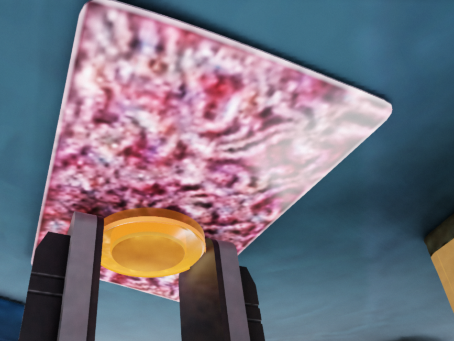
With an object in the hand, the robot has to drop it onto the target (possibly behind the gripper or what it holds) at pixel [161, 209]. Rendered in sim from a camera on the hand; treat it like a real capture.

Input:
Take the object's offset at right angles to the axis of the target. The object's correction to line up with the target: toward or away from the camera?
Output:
Toward

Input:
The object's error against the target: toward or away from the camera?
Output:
Away

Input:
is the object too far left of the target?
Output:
yes

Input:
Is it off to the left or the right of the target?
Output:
left

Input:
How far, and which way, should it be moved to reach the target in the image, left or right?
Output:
3.2 mm right

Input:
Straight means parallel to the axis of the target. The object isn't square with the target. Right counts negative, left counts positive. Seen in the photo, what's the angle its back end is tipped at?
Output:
-2°
